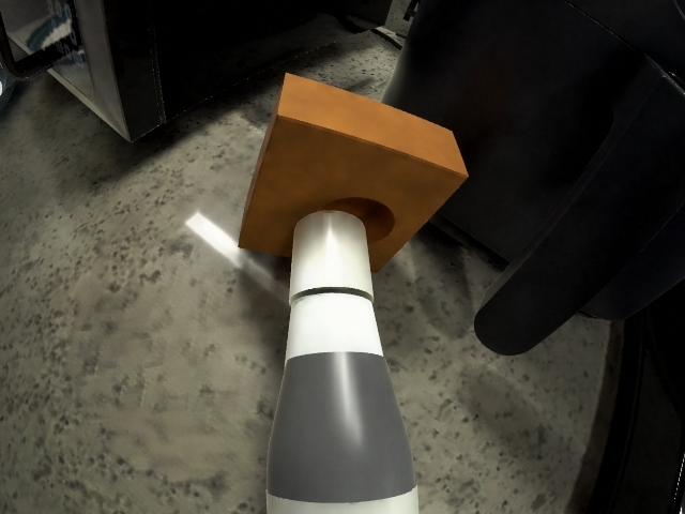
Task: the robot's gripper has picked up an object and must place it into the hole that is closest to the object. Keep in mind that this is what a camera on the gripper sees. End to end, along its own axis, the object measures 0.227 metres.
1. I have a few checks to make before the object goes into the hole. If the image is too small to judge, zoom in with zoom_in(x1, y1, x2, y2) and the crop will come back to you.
zoom_in(140, 90, 530, 480)
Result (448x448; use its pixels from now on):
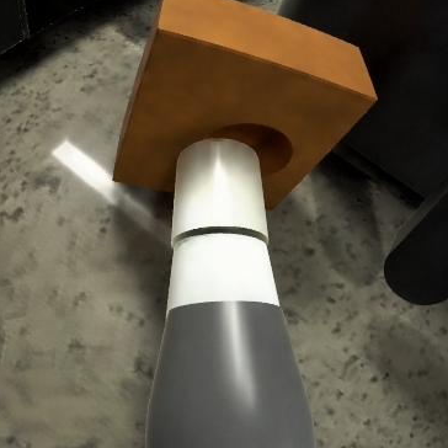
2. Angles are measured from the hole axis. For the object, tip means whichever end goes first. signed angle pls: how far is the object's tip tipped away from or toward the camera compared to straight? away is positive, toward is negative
-4°
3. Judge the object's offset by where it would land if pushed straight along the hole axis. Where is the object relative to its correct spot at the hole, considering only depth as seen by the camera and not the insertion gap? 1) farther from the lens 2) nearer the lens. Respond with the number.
2
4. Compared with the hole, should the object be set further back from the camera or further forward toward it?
Further back
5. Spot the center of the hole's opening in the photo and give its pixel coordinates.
(246, 154)
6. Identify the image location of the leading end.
(218, 157)
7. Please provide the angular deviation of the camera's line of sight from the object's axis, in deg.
57
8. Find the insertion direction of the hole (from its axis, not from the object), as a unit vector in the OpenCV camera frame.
[-0.02, -0.85, 0.53]
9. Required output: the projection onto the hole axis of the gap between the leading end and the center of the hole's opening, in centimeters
0.34
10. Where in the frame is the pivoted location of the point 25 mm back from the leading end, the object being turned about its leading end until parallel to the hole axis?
(218, 215)
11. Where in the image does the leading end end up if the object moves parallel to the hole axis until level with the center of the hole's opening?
(218, 150)
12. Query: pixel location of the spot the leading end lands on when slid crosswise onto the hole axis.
(246, 161)
